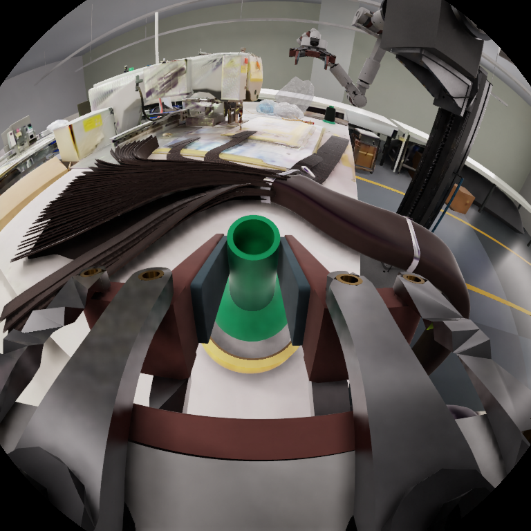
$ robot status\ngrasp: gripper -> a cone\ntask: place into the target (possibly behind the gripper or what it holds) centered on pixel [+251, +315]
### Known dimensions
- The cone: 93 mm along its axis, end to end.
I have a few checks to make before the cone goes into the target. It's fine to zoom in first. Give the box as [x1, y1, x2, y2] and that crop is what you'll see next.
[130, 140, 400, 410]
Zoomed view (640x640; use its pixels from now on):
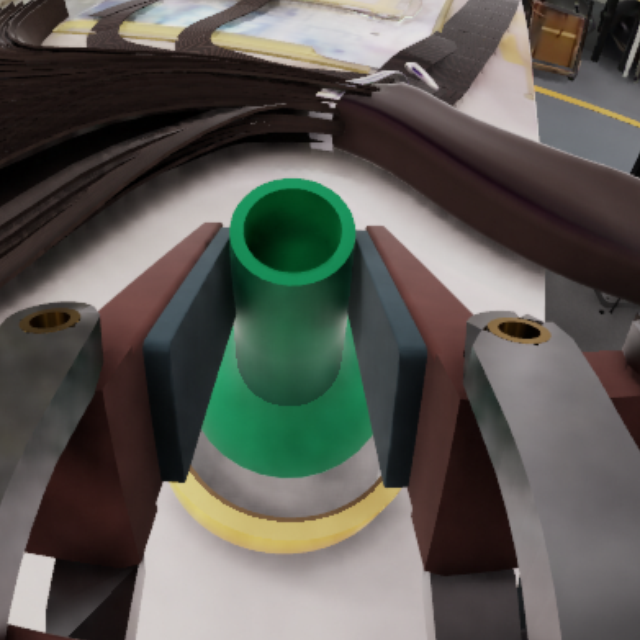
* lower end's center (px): [288, 377]
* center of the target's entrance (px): [288, 415]
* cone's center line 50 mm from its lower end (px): [291, 324]
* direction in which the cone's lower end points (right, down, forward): [-0.07, 0.41, 0.91]
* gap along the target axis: 16 mm
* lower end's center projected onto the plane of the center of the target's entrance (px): [287, 400]
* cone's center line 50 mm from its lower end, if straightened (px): [294, 276]

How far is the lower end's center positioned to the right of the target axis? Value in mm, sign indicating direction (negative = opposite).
-1

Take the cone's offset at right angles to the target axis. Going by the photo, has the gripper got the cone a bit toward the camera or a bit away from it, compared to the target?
A bit away from the camera, 6 mm.

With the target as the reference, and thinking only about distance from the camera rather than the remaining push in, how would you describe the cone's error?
Further from the camera than the target

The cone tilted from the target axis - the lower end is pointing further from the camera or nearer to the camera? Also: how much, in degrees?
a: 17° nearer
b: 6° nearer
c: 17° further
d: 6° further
c
